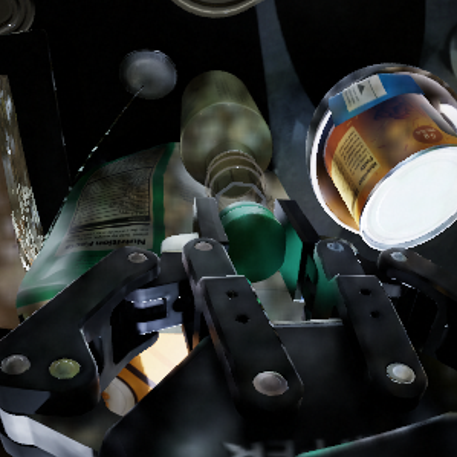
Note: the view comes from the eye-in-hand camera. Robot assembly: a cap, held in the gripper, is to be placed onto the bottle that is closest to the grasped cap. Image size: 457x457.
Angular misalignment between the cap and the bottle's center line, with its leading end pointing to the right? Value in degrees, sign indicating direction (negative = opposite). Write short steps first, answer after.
Leading end at (243,233)
10 mm back along its center line: (248,242)
If it were straight, that would be at (246,248)
The difference has a component of 3.0 px to the right
At about 2.84 px/mm, that's 3.0 / 2.84 = 1.1 mm
Its tail end leans asin(1.1 / 10) = 6° that way, so its leading end points to the left
=> -6
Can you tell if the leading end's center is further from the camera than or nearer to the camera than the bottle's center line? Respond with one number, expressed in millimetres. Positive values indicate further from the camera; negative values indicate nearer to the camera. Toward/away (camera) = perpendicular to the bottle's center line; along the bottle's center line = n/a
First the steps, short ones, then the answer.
Leading end at (243,233), bottle at (239,205)
Gap along the axis ≈ 11.6 mm
Pushed straight on, it lands at (240,218)
Its miss has a component of 13.0 px further from the camera
Scale that way ≈ 2.27 px/mm
Offset = 13.0 / 2.27 = 5.7 mm
=> +5.7
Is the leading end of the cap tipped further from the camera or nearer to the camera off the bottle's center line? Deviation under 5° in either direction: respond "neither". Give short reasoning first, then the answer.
Leading end at (243,233)
10 mm back along its center line: (248,242)
If it were straight, that would be at (246,248)
The difference has a component of 4.4 px nearer to the camera
At about 2.41 px/mm, that's 4.4 / 2.41 = 1.8 mm
Its tail end leans asin(1.8 / 10) = 10° that way, so its leading end points further from the camera
=> Further
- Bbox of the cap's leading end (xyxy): [210, 200, 276, 265]
